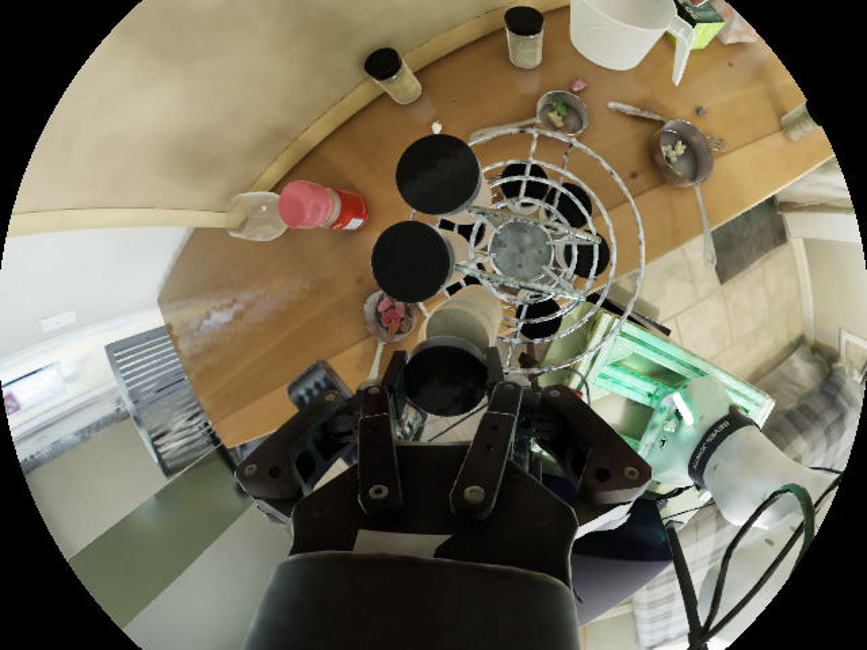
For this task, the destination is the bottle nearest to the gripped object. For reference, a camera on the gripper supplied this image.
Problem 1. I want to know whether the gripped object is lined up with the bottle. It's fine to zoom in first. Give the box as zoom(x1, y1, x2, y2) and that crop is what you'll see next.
zoom(350, 280, 510, 440)
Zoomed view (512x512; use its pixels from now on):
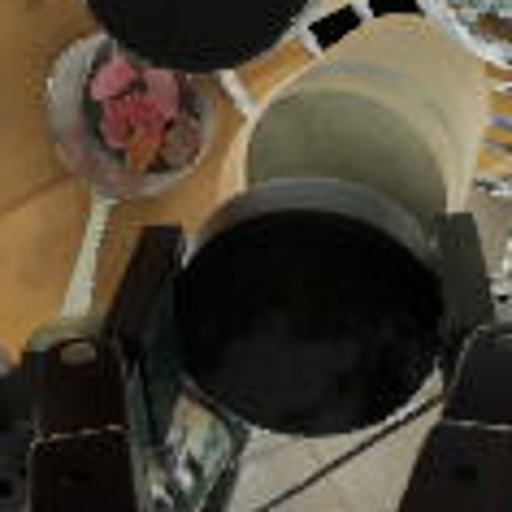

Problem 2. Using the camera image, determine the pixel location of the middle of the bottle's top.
(346, 183)

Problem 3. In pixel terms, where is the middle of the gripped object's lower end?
(310, 294)

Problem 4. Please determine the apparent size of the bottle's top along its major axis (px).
205

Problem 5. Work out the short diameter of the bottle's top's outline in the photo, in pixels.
190

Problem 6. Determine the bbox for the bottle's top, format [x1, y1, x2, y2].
[248, 80, 449, 278]

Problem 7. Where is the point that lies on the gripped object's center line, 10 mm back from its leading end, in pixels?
(307, 327)

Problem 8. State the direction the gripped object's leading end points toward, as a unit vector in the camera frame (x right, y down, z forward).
[0.09, -0.40, 0.91]

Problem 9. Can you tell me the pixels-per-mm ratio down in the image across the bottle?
5.3

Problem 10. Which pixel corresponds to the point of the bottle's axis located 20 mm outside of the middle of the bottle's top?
(322, 218)

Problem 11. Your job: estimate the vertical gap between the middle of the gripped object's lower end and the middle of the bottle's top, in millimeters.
16.8

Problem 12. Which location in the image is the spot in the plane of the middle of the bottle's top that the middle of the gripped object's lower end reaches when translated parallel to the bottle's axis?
(331, 259)

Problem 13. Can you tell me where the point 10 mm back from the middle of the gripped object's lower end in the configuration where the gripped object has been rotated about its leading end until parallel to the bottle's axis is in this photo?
(296, 318)

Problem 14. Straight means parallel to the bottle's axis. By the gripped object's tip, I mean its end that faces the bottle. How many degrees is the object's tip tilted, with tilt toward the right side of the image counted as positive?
-10°

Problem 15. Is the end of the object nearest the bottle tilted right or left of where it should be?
left

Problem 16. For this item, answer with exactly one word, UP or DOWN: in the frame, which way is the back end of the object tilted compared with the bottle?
DOWN

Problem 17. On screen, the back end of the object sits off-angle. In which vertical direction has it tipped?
Down

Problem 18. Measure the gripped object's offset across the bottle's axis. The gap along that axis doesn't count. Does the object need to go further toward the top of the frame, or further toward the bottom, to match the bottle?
Further toward the top
